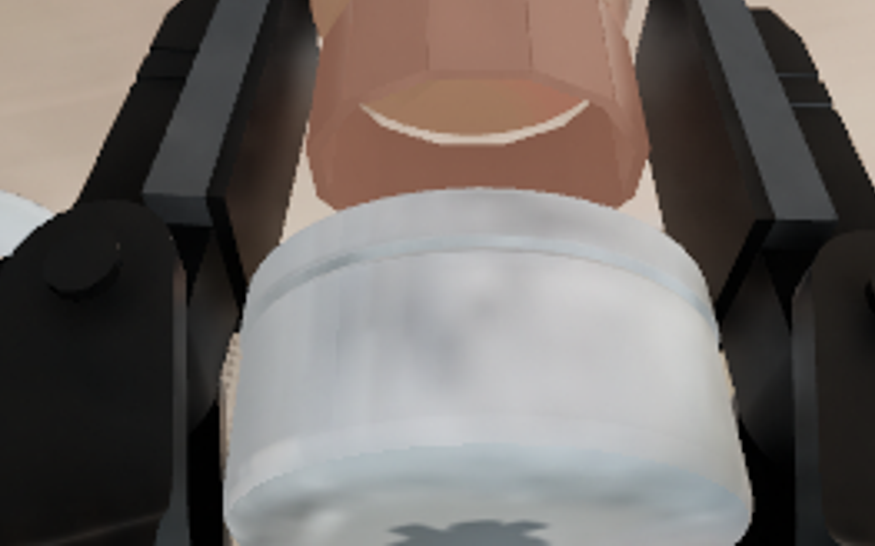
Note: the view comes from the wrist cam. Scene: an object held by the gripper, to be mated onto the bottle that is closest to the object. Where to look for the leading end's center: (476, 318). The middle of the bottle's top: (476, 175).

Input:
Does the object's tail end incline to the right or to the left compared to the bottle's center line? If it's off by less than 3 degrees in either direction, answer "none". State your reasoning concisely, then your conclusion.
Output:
Leading end at (476, 318)
10 mm back along its center line: (478, 437)
If it were straight, that would be at (477, 440)
The difference has a component of 1.6 px to the right
At about 12.31 px/mm, that's 1.6 / 12.31 = 0.1 mm
Its tail end leans asin(0.1 / 10) = 1° that way, so its leading end points to the left
Final answer: none
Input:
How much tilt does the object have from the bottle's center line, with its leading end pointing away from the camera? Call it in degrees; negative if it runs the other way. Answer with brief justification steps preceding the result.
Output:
If it were straight, the object would be seen about 68° from end-on
It's seen about 64° from end-on
Its tail end leans 68 - 64 = 4° nearer to the camera, so its leading end points further from the camera
Final answer: 4
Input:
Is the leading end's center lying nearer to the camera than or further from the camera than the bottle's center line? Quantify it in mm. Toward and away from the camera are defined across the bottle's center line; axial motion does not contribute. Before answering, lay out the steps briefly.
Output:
Leading end at (476, 318), bottle at (476, 175)
Gap along the axis ≈ 14.6 mm
Pushed straight on, it lands at (475, 178)
Its miss has a component of 2.6 px further from the camera
Scale that way ≈ 5.19 px/mm
Offset = 2.6 / 5.19 = 0.5 mm
Final answer: 0.5 mm further
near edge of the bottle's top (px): (475, 66)
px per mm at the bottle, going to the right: 9.7
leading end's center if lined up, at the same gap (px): (477, 316)
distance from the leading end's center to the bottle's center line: 0.5 mm
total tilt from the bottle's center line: 4 degrees
